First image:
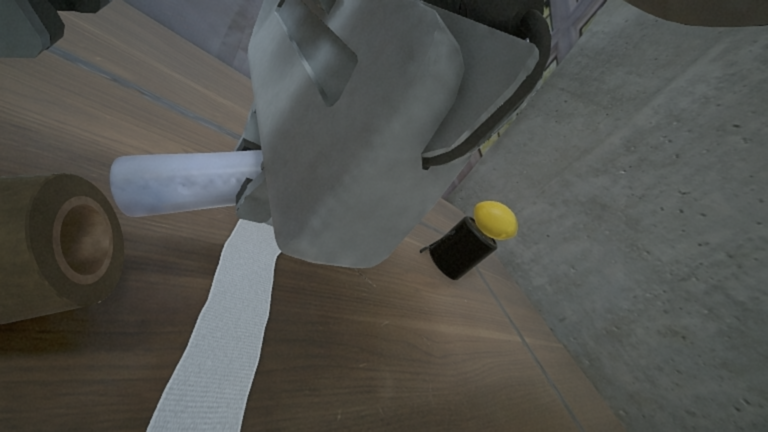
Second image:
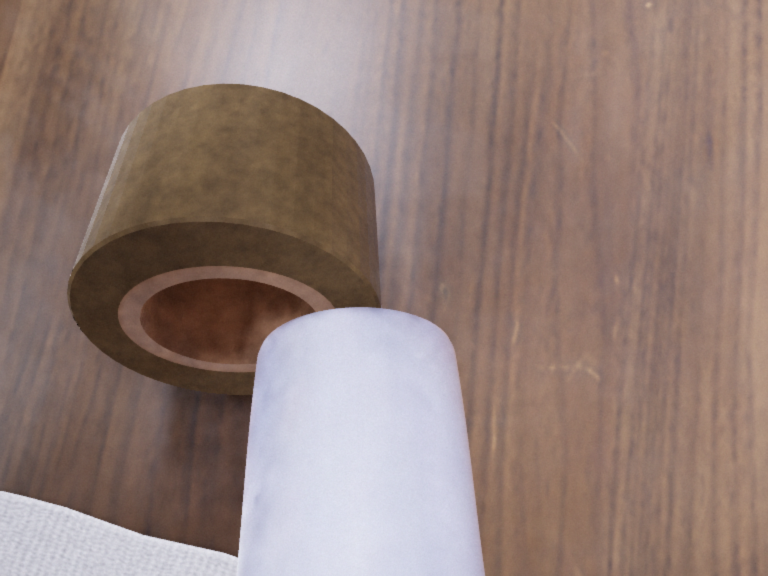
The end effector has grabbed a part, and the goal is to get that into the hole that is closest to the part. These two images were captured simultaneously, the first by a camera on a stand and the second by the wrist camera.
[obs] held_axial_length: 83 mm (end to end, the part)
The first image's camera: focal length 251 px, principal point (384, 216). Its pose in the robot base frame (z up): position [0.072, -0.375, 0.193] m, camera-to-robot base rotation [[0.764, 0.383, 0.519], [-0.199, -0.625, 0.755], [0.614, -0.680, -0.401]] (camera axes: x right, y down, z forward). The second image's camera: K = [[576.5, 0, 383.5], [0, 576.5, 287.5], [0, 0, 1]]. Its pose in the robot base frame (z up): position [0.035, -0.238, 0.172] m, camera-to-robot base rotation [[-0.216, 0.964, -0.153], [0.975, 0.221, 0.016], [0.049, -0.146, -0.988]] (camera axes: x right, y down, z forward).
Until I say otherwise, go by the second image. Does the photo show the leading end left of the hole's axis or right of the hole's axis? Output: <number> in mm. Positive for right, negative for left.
+24.0
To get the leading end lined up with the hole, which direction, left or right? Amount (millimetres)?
Left, 24.0 mm
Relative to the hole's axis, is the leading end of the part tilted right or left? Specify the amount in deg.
0 deg
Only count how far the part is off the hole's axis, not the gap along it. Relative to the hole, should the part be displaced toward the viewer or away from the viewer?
Away from the viewer
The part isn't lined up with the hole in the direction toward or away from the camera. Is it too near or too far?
Too near
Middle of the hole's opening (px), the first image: (87, 239)
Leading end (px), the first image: (126, 186)
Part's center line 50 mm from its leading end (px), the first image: (234, 178)
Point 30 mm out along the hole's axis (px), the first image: (167, 228)
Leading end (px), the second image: (357, 353)
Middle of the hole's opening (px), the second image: (232, 325)
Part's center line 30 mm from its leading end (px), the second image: (360, 525)
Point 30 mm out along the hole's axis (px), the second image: (212, 469)
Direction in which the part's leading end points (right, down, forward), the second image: [-0.05, -0.78, 0.62]
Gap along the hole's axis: 13.2 mm
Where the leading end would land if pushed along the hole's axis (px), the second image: (355, 295)
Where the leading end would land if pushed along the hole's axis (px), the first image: (92, 189)
